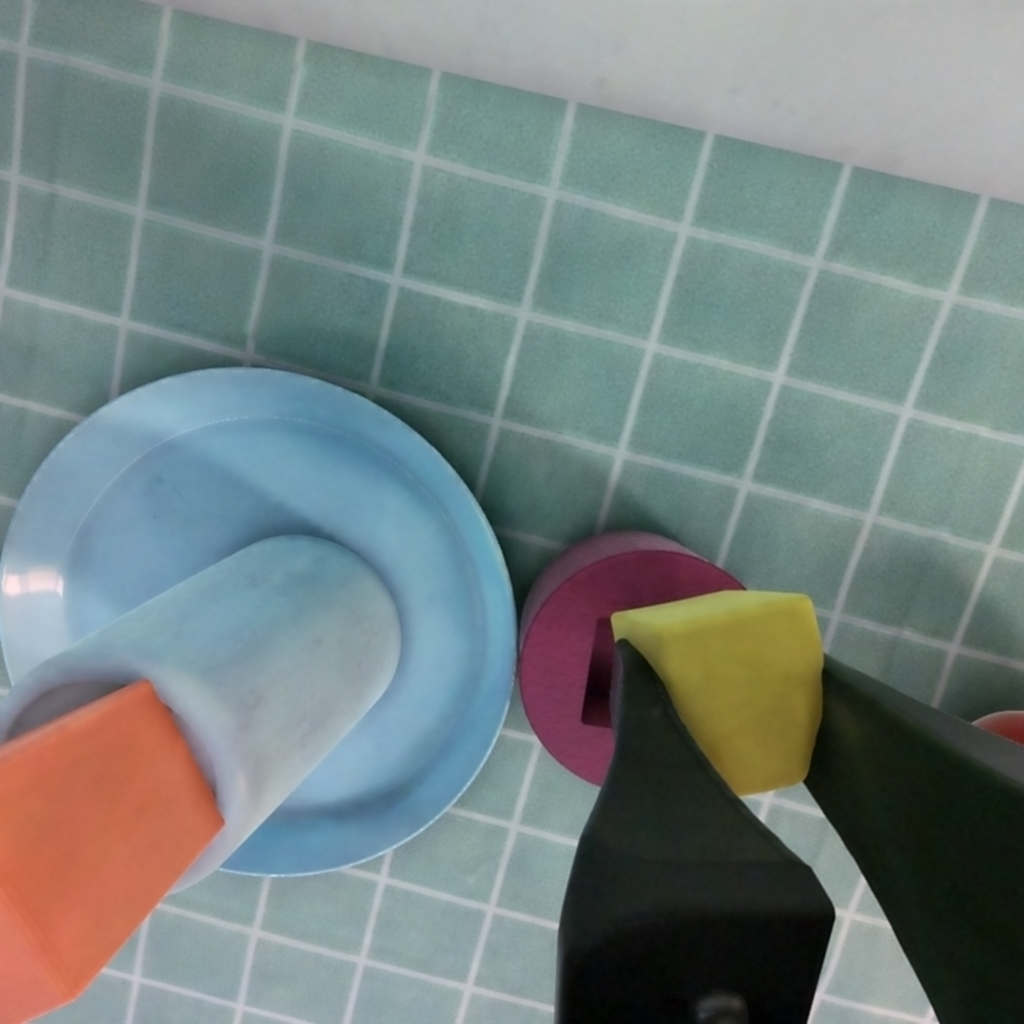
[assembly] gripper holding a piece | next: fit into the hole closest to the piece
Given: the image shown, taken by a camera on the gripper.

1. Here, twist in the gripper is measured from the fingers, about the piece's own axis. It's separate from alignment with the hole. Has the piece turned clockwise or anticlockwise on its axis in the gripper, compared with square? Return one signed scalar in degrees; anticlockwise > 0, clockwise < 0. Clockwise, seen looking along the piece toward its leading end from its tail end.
8.9
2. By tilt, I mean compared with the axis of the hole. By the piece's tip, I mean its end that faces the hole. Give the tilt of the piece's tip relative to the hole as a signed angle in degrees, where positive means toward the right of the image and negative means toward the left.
-5.6°
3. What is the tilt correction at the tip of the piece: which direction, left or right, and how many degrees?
Right, 5.6°
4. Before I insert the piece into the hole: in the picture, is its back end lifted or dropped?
Lifted
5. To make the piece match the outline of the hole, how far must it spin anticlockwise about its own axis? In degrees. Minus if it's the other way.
-16.0
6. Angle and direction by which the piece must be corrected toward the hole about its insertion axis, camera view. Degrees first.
16.0° clockwise
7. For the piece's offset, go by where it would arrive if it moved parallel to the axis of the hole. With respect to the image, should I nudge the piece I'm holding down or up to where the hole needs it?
down
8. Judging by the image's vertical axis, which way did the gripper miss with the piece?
Up
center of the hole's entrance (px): (648, 677)
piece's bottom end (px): (683, 665)
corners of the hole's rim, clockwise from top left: (597, 612), (719, 628), (698, 741), (579, 725)
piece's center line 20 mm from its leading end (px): (722, 681)
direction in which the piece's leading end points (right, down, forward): [-0.07, 0.15, 0.99]
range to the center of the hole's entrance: 15.7 cm
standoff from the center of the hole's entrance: 18.0 mm
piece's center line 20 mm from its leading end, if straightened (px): (713, 705)
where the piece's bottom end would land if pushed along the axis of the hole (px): (664, 638)
